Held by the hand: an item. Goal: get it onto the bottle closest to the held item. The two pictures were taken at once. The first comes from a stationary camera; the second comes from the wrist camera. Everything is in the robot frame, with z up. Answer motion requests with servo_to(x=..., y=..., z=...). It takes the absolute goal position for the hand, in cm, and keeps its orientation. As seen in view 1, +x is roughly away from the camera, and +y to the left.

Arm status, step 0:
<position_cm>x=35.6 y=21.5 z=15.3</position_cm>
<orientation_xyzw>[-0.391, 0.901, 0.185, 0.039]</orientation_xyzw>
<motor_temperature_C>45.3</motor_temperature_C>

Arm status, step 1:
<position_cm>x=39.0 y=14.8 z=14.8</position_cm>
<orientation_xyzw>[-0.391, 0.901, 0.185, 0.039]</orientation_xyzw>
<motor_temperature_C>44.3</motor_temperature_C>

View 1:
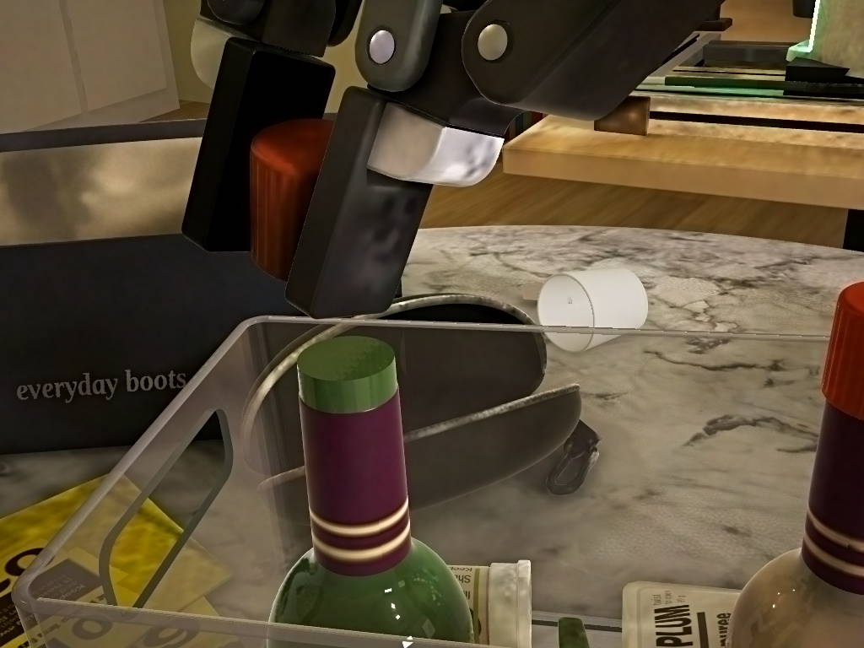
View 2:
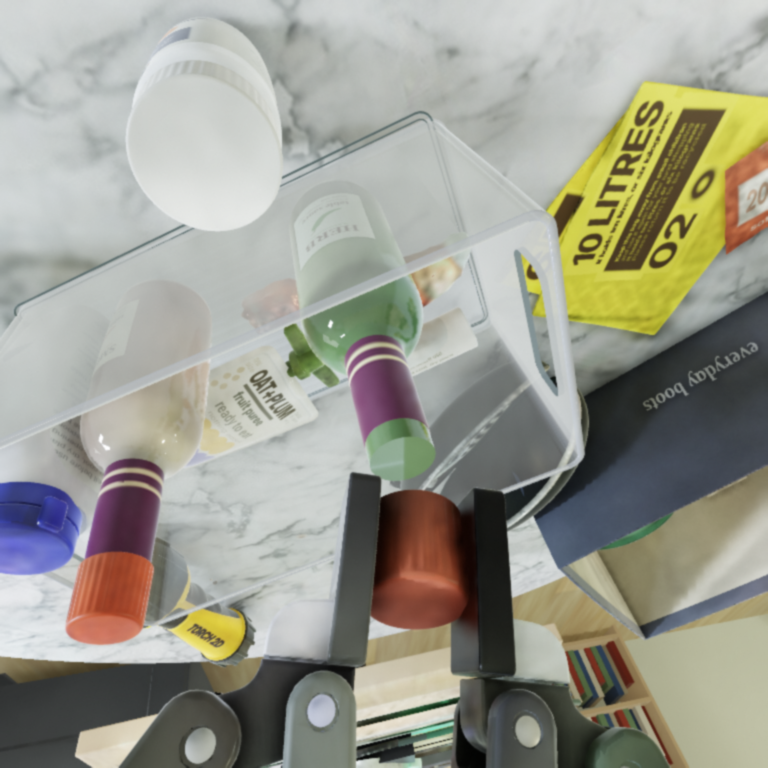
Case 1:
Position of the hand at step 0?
x=35.6 y=21.5 z=15.3

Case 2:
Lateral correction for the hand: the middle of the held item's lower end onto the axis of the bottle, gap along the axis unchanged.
servo_to(x=40.2, y=14.5, z=14.8)

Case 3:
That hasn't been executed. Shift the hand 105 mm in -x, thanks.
servo_to(x=28.5, y=14.8, z=14.8)
